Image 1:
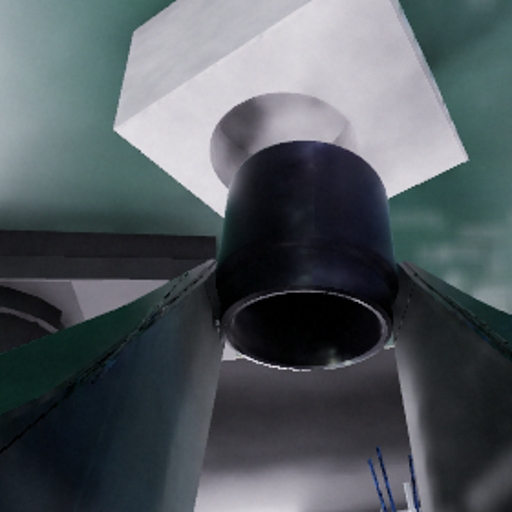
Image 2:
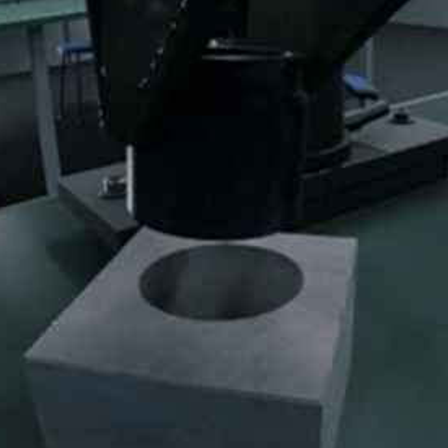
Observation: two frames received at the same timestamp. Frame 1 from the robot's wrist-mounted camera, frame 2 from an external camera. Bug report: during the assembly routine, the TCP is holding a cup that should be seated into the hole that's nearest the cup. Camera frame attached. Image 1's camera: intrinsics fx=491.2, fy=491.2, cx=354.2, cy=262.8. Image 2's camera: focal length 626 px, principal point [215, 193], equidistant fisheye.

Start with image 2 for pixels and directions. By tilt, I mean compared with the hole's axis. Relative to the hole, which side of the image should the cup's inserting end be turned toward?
Right

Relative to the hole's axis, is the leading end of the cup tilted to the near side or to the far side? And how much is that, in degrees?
Near side, 3°

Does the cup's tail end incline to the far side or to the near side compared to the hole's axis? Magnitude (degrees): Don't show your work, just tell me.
Far side, 3°

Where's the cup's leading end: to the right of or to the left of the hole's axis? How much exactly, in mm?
Left, 0.7 mm

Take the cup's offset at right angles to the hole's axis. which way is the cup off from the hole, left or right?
left

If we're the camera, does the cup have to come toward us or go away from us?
away from us

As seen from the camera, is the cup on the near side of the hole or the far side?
near
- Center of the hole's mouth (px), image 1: [287, 158]
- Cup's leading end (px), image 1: [309, 201]
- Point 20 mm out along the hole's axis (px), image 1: [293, 213]
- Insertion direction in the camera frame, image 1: [-0.15, -0.80, 0.58]
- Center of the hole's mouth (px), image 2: [220, 278]
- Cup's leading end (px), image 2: [214, 212]
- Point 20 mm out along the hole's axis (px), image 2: [216, 202]
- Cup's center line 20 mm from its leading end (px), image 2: [216, 125]
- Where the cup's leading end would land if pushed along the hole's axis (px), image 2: [218, 288]
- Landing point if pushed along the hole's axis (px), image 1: [301, 147]

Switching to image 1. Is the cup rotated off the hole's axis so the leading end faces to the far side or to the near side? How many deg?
Far side, 1°
